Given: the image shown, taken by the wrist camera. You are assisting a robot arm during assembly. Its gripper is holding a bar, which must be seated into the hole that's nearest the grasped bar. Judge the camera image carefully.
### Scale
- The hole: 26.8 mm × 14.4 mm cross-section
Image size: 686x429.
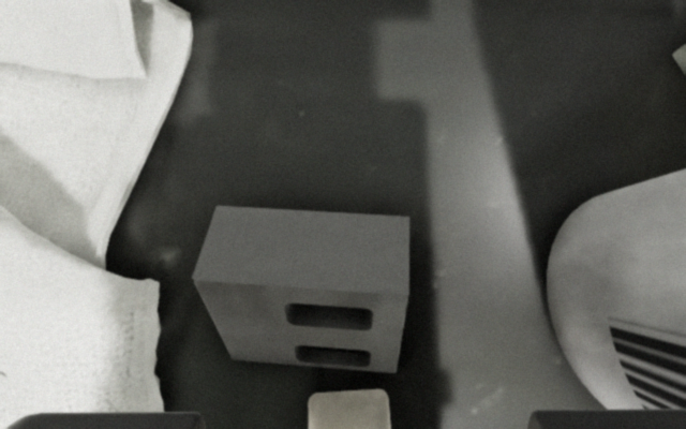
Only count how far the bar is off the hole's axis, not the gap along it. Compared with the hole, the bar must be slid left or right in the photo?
Left
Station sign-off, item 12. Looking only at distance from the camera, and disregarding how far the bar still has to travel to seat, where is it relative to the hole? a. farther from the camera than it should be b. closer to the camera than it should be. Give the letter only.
b
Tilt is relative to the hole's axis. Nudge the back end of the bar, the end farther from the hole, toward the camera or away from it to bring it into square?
Toward the camera
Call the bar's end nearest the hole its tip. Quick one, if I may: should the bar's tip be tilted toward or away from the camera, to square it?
Away
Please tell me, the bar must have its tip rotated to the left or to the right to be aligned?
To the right.
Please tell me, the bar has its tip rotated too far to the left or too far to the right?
Too far to the left.
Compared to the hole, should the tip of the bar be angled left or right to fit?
Right.
